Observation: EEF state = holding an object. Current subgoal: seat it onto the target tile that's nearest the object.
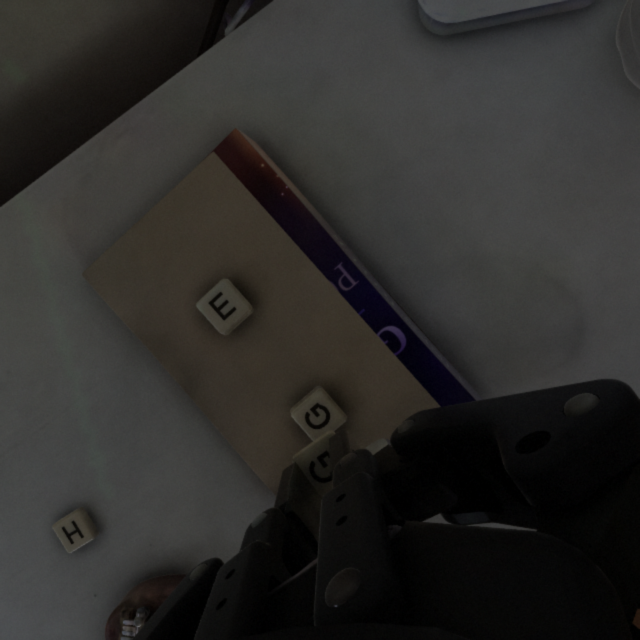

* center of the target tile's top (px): (318, 417)
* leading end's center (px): (326, 462)
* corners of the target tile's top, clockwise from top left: (289, 415), (320, 388), (348, 420), (316, 446)
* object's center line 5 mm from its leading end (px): (326, 467)
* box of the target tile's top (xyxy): [289, 388, 348, 446]
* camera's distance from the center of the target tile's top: 20.1 cm
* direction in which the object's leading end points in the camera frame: [0.00, -0.03, 1.00]
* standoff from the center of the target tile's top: 32.8 mm
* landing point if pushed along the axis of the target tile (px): (329, 435)
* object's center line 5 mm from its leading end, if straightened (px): (325, 467)
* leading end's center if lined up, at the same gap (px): (312, 440)
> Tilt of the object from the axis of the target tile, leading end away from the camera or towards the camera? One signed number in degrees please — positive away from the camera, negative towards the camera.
1
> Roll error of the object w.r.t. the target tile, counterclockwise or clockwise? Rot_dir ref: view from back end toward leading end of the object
clockwise
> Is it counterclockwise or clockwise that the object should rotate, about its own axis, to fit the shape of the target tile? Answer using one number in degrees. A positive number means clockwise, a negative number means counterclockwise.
-6
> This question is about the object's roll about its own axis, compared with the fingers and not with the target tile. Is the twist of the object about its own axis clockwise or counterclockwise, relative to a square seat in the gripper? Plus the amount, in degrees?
0°
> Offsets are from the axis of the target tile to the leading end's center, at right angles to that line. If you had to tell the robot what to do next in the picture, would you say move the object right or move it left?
I'd say move it left.
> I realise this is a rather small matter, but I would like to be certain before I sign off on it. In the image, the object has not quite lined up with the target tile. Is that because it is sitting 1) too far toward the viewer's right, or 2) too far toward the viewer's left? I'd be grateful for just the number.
1
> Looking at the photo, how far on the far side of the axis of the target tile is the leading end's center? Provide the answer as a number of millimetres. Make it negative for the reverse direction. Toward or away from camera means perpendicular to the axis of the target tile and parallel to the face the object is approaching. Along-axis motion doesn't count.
7.3
